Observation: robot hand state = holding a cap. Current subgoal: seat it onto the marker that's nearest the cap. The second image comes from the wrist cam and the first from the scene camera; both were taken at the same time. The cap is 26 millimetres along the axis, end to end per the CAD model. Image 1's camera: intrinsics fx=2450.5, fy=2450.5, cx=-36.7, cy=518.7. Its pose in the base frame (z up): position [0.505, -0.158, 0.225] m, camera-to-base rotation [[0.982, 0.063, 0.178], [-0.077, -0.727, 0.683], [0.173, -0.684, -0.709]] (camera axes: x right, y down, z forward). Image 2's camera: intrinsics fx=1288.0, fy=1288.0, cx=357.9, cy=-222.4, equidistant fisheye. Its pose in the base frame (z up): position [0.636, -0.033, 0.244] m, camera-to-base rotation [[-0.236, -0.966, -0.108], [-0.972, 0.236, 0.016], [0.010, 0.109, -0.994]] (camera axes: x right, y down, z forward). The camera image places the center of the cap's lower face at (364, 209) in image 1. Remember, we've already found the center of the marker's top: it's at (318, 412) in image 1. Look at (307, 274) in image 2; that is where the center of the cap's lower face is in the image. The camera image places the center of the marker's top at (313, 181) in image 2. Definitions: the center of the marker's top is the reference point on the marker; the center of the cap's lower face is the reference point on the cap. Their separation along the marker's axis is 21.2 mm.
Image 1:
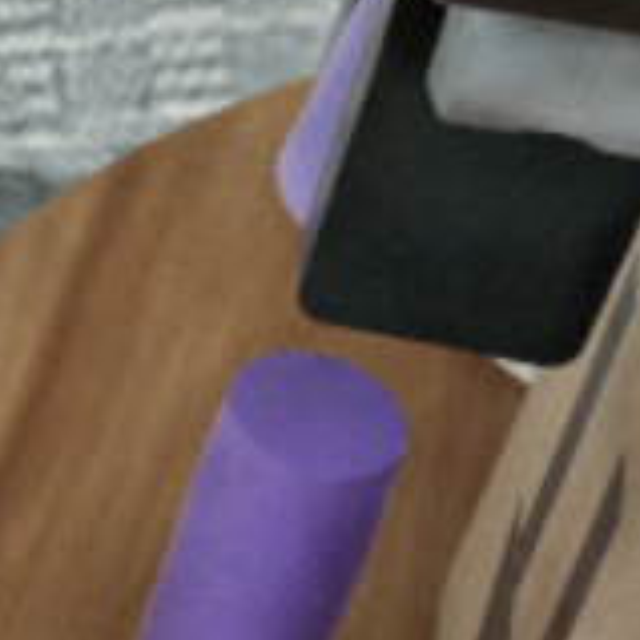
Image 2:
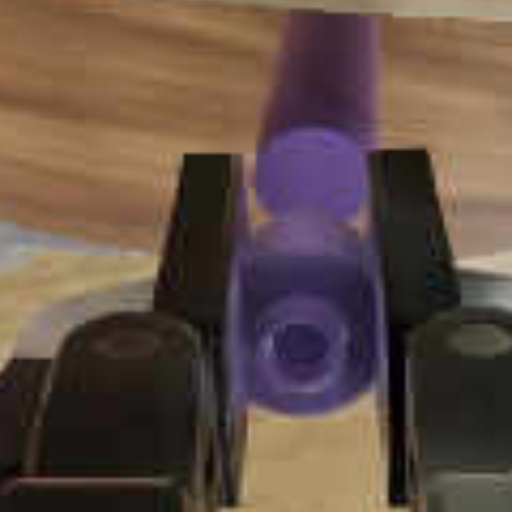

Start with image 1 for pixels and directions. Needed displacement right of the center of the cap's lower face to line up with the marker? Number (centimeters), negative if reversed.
0.24
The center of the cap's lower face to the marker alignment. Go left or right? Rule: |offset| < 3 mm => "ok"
ok
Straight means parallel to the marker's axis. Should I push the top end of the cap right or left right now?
Left
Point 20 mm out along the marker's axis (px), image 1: (389, 229)
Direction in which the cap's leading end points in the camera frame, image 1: [-0.36, 0.61, 0.70]
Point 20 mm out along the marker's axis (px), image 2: (309, 251)
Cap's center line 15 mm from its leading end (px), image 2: (305, 315)
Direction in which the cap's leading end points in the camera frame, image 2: [-0.02, 0.09, 1.00]
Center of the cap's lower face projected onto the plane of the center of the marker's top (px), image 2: (311, 197)
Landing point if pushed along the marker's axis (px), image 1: (291, 404)
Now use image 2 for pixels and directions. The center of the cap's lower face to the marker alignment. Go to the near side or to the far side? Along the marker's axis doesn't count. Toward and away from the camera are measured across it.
Near side
